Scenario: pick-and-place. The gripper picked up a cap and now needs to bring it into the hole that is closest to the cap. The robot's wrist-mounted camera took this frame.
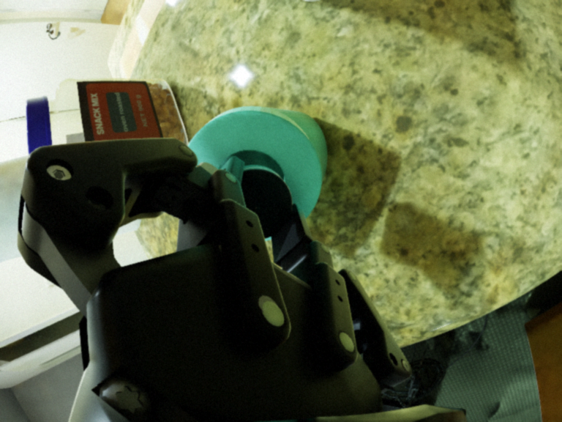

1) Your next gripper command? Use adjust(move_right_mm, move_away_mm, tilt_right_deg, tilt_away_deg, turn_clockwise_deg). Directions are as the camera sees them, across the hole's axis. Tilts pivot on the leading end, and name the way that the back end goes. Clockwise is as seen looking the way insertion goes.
adjust(-3.0, -6.1, -7, 11, 0)
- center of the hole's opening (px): (249,183)
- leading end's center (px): (253,199)
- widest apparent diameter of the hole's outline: 70 px
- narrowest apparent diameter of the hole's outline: 64 px
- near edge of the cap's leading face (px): (256,164)
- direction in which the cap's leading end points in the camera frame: [-0.20, -0.35, 0.92]
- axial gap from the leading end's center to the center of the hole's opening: 7.3 mm
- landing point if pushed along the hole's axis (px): (253,193)
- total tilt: 13 degrees
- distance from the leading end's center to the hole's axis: 6.8 mm
